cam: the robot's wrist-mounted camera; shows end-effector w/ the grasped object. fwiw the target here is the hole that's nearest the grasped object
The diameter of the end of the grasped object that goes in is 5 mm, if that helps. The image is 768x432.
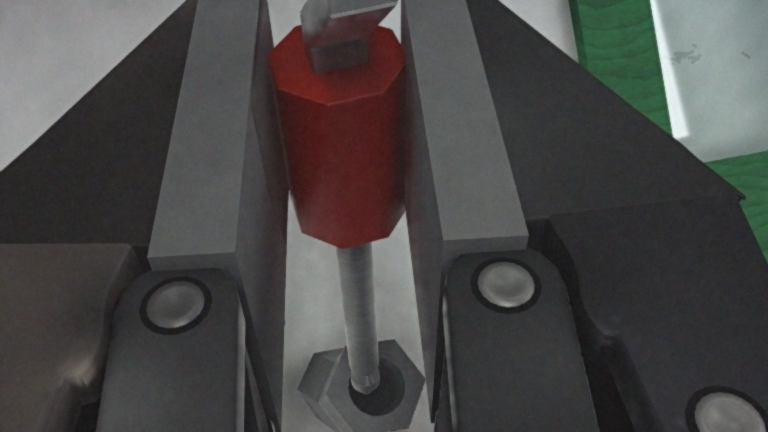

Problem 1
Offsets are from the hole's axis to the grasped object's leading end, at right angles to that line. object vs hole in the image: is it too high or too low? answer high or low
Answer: low

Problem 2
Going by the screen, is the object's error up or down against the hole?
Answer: The error is down on the screen.

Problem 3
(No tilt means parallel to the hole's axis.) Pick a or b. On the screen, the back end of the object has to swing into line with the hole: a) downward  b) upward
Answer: a

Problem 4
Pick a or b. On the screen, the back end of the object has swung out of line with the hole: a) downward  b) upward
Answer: b

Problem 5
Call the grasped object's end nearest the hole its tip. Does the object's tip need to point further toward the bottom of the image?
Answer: No

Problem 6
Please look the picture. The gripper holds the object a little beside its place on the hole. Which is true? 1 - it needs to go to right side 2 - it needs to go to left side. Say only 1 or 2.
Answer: 1

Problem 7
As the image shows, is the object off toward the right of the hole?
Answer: No

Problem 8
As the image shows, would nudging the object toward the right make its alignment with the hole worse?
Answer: No

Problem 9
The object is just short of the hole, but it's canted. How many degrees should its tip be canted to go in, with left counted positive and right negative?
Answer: +9°

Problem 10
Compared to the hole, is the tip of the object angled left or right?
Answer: Right.
